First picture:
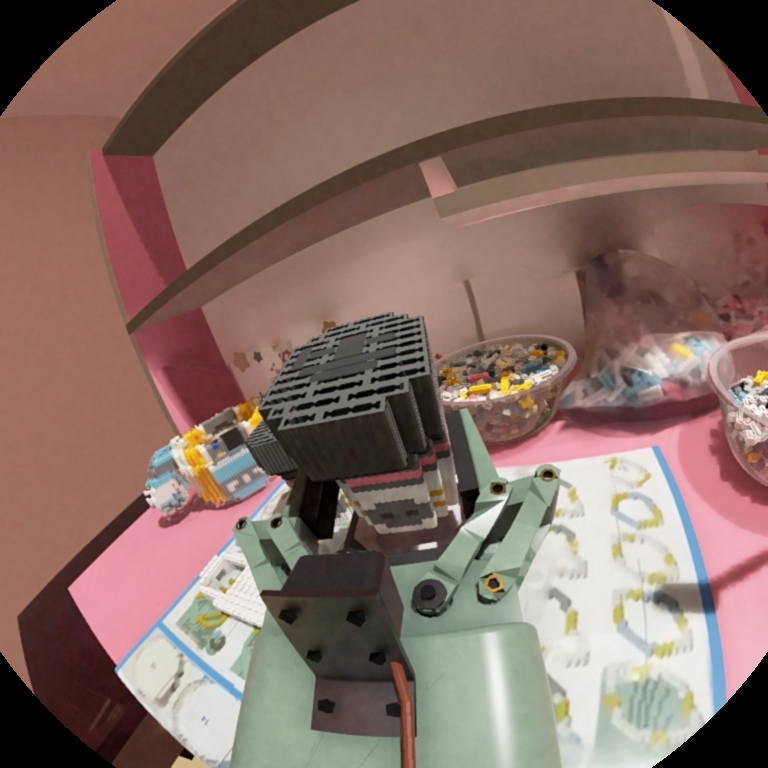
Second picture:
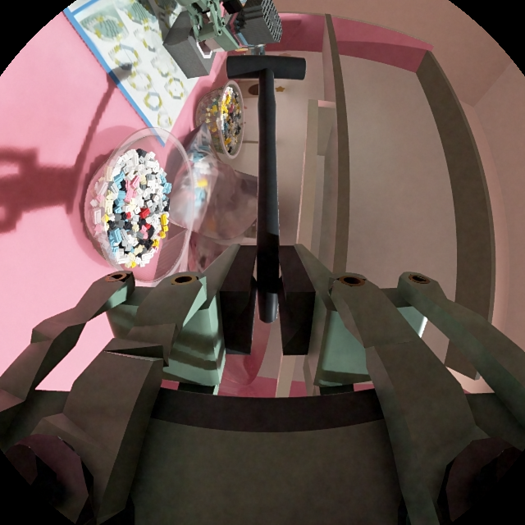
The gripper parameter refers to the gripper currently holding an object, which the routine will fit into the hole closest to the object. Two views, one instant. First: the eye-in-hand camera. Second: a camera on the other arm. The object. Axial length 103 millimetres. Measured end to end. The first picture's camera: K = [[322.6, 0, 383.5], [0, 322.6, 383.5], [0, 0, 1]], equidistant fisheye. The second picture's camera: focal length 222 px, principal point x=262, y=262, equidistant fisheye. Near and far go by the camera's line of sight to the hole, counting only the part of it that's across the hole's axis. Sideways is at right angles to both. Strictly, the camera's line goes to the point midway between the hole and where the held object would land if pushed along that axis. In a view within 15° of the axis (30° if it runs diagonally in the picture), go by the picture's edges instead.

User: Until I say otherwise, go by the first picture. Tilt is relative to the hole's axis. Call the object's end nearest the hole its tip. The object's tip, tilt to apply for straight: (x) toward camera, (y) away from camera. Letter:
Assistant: x
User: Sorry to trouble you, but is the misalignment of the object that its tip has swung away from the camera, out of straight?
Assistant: Yes
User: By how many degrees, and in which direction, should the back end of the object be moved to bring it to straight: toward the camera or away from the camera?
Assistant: 13°, away from the camera
